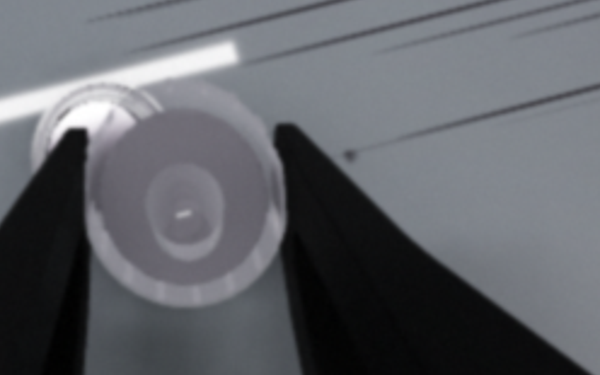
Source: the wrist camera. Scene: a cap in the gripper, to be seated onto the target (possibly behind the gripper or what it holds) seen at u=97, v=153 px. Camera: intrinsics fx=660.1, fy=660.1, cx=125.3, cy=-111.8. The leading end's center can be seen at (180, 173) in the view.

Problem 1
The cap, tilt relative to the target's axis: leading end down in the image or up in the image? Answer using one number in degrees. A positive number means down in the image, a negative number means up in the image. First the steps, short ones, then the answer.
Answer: Leading end at (180, 173)
20 mm back along its center line: (187, 224)
If it were straight, that would be at (183, 171)
The difference has a component of 52.6 px down in the image
At about 8.39 px/mm, that's 52.6 / 8.39 = 6.3 mm
Its rear end leans asin(6.3 / 20) = 18° that way, so its leading end points up in the image
Final answer: -18

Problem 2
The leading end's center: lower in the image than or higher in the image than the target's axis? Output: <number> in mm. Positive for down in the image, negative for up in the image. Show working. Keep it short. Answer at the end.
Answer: Leading end at (180, 173), target at (97, 153)
Gap along the axis ≈ 21.1 mm
Pushed straight on, it lands at (179, 175)
Its miss has a component of 22.0 px down in the image
Scale that way ≈ 5.66 px/mm
Offset = 22.0 / 5.66 = 3.9 mm
Final answer: 3.9
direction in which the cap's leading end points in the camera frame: [0.04, 0.10, 0.99]
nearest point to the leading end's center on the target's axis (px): (84, 148)
